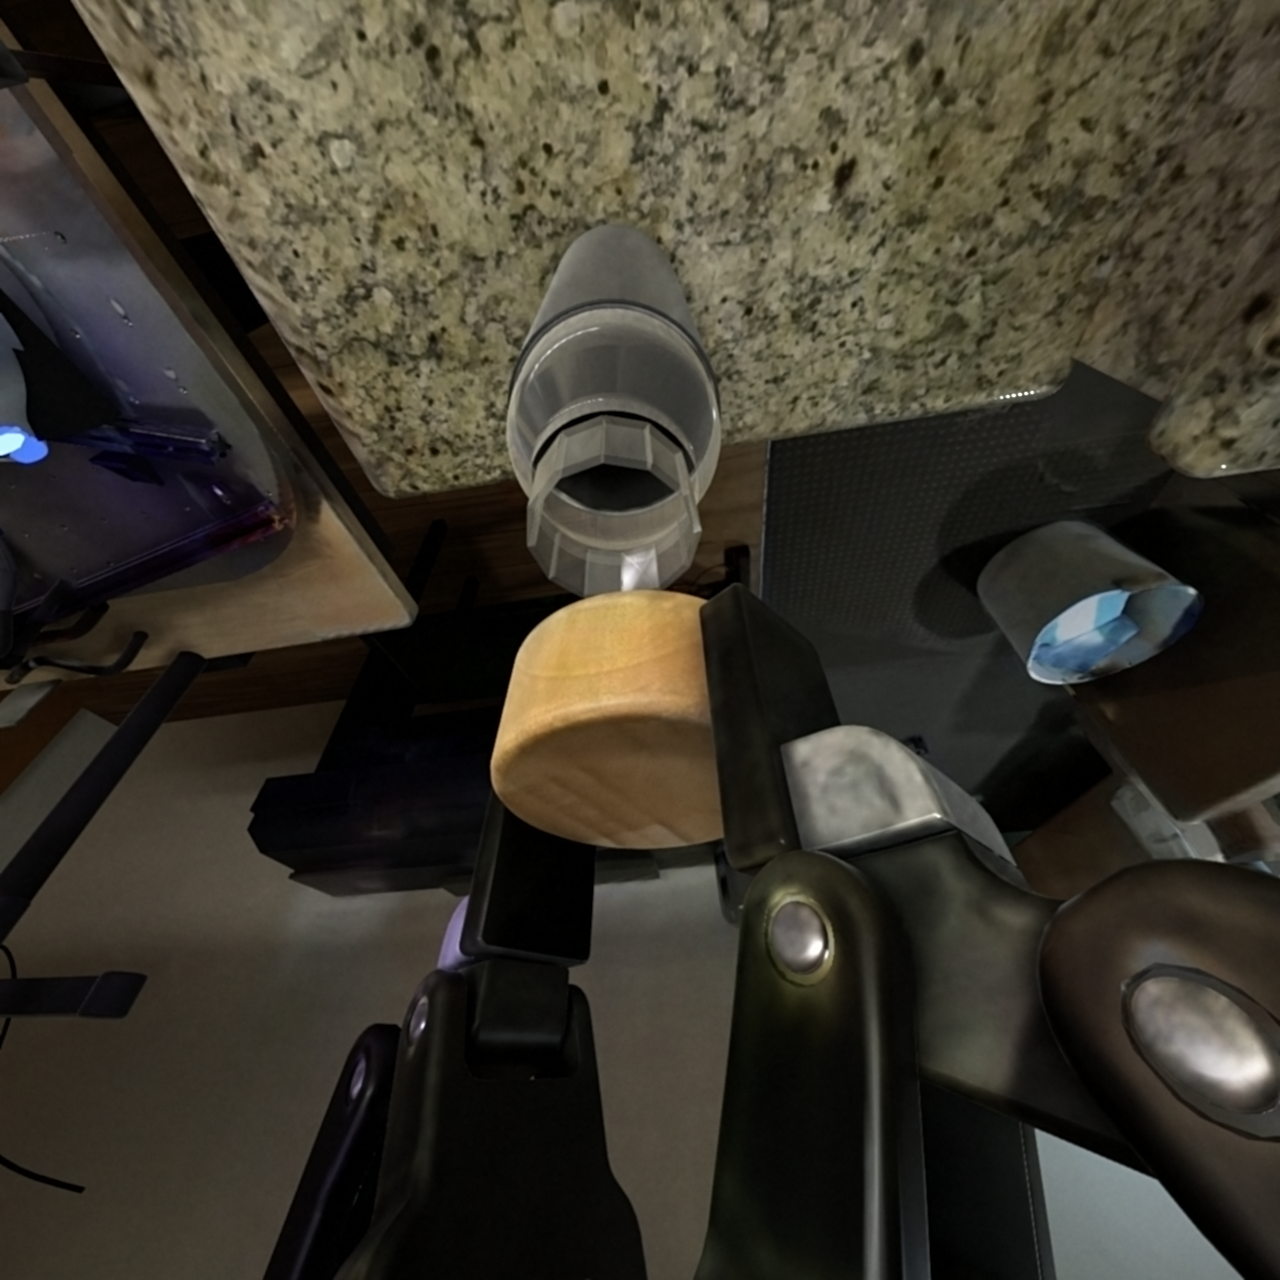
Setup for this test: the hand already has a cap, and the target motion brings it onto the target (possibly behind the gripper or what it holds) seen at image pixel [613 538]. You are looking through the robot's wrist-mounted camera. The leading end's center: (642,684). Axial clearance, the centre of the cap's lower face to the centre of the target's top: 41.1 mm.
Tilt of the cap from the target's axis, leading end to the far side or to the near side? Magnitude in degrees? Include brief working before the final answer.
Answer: If it were straight, the cap would be seen about 53° from end-on
It's seen about 52° from end-on
Its back end leans 53 - 52 = 1° to the near side, so its leading end points to the far side
=> 1° to the far side
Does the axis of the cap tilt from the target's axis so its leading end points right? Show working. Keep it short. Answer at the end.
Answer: Leading end at (642,684)
20 mm back along its center line: (643,778)
If it were straight, that would be at (646,779)
The difference has a component of 3.2 px left
At about 5.97 px/mm, that's 3.2 / 5.97 = 0.5 mm
Its back end leans asin(0.5 / 20) = 1° that way, so its leading end points right
=> yes
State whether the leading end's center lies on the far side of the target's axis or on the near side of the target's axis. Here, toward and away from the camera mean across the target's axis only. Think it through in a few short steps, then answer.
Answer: Leading end at (642,684), target at (613,538)
Gap along the axis ≈ 41.1 mm
Pushed straight on, it lands at (637,555)
Its miss has a component of 17.3 px to the far side
Scale that way ≈ 3.26 px/mm
Offset = 17.3 / 3.26 = 5.3 mm
=> far side
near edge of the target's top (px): (609,454)
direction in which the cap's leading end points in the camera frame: [0.00, -0.72, 0.69]
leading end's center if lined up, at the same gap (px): (611,667)
